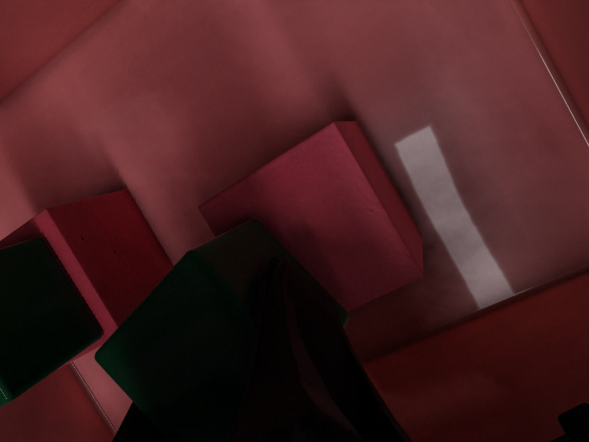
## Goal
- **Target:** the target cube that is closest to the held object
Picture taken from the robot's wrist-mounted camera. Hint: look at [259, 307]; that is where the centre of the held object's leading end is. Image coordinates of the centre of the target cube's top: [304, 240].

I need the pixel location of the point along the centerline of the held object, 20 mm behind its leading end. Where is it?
[237, 328]
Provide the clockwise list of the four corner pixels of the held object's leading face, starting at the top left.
[256, 215], [352, 314], [262, 392], [176, 300]
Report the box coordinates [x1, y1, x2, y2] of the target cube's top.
[195, 119, 424, 345]
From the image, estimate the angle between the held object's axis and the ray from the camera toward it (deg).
29
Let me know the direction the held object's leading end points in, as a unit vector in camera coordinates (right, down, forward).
[0.28, -0.19, 0.94]
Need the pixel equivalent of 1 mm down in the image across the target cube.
2.8
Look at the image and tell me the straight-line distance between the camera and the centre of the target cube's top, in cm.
17.0 cm
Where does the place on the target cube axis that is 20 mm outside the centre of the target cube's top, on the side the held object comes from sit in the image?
[289, 255]
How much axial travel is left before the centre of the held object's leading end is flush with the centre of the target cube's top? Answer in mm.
3 mm
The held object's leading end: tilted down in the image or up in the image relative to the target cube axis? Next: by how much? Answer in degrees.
1° down
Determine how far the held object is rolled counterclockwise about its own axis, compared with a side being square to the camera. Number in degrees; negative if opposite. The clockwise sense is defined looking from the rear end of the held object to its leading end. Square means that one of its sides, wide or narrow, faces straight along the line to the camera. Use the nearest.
-1
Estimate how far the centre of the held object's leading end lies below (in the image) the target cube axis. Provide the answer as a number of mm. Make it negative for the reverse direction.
+25
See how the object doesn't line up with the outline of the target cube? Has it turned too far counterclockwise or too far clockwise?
counterclockwise
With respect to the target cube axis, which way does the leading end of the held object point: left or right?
right
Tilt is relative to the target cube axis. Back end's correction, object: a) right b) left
a
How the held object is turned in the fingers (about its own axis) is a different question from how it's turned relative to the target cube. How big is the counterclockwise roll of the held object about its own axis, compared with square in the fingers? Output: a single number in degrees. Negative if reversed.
+6
